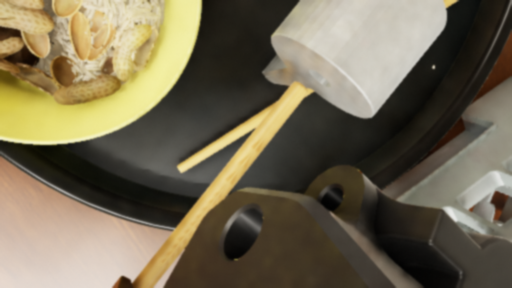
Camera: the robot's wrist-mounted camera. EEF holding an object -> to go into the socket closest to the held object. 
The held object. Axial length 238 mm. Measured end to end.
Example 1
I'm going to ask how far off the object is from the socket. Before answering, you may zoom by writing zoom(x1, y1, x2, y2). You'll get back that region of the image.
zoom(270, 50, 370, 150)
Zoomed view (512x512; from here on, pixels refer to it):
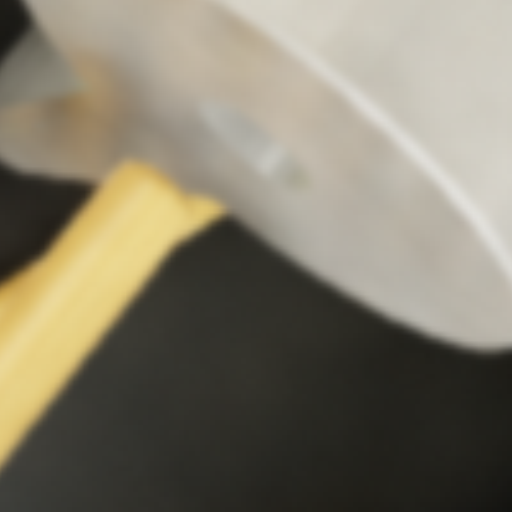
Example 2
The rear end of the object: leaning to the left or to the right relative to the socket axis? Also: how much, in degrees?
0 degrees
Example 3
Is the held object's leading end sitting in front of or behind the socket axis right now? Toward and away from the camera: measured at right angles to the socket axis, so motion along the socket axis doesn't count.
behind
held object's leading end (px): (163, 182)
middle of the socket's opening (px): (255, 146)
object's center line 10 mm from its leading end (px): (82, 284)
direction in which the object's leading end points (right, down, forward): [0.62, -0.78, 0.01]
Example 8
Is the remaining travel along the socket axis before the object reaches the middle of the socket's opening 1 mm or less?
no
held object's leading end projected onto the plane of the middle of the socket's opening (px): (209, 126)
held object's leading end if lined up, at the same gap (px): (208, 204)
